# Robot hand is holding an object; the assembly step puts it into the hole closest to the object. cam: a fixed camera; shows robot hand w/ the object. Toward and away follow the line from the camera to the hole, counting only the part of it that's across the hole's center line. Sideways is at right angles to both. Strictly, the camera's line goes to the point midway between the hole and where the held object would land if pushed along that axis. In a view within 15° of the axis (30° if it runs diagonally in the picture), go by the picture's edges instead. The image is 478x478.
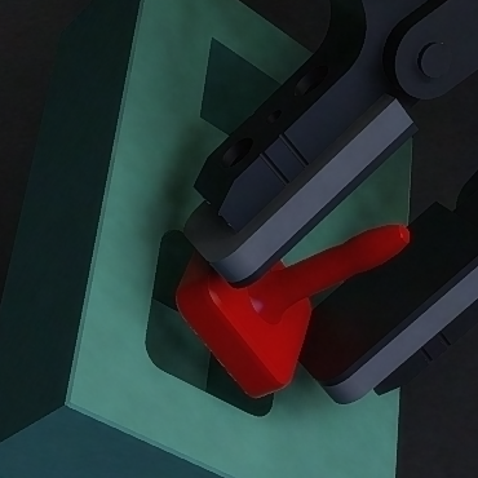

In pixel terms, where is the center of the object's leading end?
(229, 312)
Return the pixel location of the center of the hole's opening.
(217, 323)
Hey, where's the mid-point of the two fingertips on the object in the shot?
(293, 291)
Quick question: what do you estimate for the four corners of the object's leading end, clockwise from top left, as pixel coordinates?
(206, 218), (284, 319), (253, 408), (166, 304)
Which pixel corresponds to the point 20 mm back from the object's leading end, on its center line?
(321, 270)
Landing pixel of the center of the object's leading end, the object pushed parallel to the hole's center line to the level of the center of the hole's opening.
(214, 321)
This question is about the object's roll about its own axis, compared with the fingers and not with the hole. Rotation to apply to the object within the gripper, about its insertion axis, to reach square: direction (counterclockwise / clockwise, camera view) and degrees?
counterclockwise, 7°
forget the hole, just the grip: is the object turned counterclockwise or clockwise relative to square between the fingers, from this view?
clockwise
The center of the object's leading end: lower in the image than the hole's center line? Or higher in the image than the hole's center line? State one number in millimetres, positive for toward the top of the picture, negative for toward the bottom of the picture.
0.5
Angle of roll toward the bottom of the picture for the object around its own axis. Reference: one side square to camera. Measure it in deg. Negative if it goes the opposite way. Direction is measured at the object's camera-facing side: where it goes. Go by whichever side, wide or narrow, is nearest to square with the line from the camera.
27
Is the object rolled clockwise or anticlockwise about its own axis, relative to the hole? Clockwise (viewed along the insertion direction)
clockwise
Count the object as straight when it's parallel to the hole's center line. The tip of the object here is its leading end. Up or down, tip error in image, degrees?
Up 5°
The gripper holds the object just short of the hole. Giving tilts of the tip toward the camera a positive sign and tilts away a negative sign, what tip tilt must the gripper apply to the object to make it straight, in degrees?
-11°
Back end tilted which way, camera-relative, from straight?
Away from the camera.
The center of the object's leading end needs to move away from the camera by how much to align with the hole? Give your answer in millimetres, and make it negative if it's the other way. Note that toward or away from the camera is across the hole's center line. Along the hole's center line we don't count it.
0.5
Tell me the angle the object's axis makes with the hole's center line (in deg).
12
